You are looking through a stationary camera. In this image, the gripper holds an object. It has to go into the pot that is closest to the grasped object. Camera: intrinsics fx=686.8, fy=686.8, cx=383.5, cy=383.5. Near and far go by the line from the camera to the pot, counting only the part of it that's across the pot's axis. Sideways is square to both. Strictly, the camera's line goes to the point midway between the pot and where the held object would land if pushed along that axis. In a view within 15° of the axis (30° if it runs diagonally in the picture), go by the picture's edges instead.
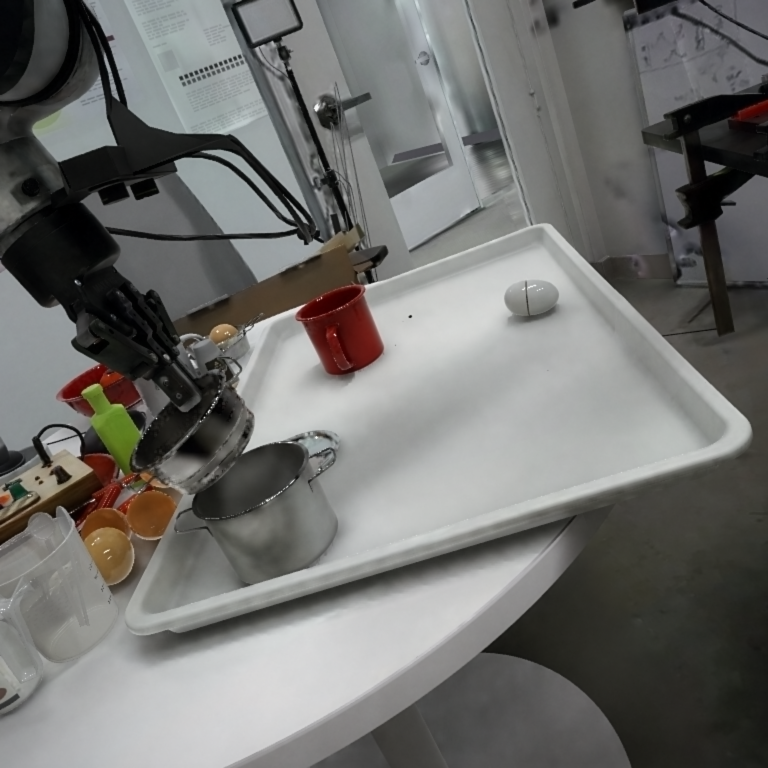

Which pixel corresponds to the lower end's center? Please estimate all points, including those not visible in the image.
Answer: [218, 453]
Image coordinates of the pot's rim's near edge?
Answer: [263, 500]
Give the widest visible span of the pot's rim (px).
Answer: 122
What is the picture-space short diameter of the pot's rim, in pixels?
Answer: 49
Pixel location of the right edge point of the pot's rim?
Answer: [302, 448]
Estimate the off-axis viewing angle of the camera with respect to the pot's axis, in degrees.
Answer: 65
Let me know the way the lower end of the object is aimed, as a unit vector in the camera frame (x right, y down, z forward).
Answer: [0.62, 0.64, 0.45]
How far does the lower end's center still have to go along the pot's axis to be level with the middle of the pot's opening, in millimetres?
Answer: 16.8 mm
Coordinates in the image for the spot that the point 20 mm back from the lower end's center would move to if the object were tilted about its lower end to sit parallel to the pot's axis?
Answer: [207, 432]
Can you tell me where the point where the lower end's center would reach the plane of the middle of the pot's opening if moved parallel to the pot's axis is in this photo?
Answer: [228, 470]
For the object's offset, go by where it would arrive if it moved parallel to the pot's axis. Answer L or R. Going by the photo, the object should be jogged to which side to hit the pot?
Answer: R
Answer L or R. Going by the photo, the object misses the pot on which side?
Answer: L
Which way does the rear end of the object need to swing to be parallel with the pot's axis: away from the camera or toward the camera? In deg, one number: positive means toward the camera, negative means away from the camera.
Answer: -1
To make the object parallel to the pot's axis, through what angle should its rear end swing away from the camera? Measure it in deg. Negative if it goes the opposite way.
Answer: 1
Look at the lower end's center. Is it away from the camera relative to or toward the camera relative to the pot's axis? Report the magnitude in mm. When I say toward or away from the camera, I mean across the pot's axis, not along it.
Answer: 31.8 mm away
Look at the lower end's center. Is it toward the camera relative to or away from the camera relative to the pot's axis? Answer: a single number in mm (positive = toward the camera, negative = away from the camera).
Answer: -31.8
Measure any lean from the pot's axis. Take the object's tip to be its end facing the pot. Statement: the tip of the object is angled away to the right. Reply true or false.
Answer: true
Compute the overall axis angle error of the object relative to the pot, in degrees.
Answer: 19
